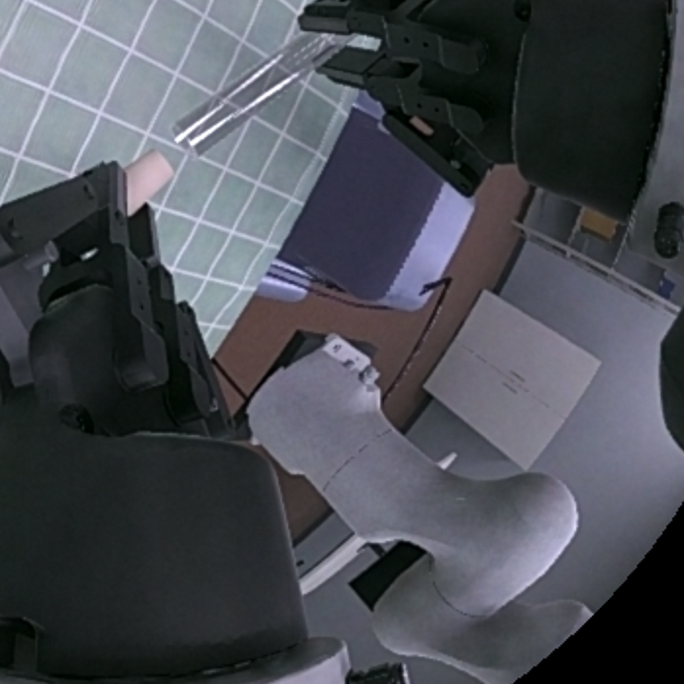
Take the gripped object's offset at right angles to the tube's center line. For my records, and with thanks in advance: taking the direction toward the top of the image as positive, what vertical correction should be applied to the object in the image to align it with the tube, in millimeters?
+2 mm
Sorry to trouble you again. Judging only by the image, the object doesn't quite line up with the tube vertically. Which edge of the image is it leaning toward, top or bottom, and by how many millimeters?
Bottom, 2 mm
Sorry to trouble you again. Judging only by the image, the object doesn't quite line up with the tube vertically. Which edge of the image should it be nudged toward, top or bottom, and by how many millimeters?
Top, 2 mm
